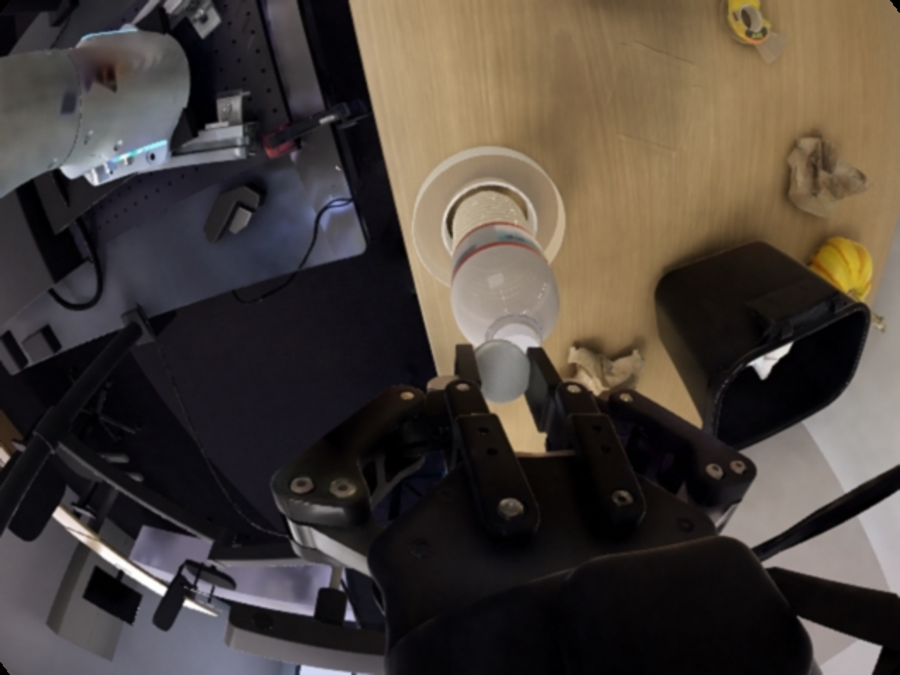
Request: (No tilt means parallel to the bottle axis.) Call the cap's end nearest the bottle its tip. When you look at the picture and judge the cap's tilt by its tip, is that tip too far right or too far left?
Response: The tip is too far left.

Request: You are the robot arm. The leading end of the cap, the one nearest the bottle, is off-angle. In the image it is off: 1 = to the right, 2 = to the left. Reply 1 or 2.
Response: 2

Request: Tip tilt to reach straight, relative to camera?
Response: 30° toward the camera.

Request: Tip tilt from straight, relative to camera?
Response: 30° away from the camera.

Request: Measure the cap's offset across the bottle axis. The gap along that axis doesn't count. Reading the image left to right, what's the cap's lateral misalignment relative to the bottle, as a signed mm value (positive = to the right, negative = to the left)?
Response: -9.9 mm
